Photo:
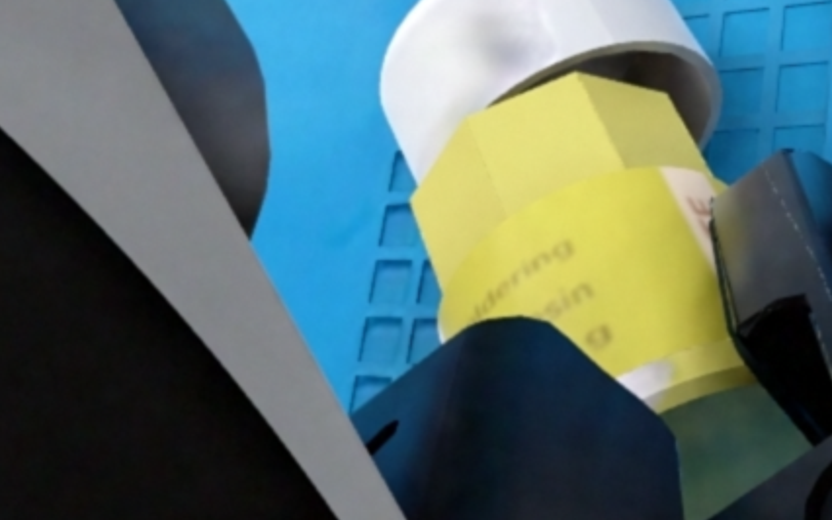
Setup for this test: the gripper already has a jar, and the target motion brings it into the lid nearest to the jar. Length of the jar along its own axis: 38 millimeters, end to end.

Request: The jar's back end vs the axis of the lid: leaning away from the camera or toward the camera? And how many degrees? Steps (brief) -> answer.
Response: If it were straight, the jar would be seen about 58° from end-on
It's seen about 52° from end-on
Its back end leans 58 - 52 = 6° toward the camera, so its leading end points away from the camera
Answer: Toward, 6°

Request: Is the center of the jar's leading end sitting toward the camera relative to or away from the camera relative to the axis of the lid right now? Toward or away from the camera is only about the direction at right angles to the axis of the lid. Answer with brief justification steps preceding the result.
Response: Leading end at (550, 179), lid at (580, 156)
Gap along the axis ≈ 2.8 mm
Pushed straight in, it lands at (540, 160)
Its miss has a component of 15.3 px toward the camera
Scale that way ≈ 5.03 px/mm
Offset = 15.3 / 5.03 = 3.0 mm
Answer: Toward

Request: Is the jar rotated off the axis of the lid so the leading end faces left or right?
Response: Right
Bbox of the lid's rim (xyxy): [441, 49, 710, 249]
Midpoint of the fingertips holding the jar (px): (640, 324)
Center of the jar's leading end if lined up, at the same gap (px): (591, 175)
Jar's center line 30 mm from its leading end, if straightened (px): (678, 420)
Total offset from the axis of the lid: 5.0 mm
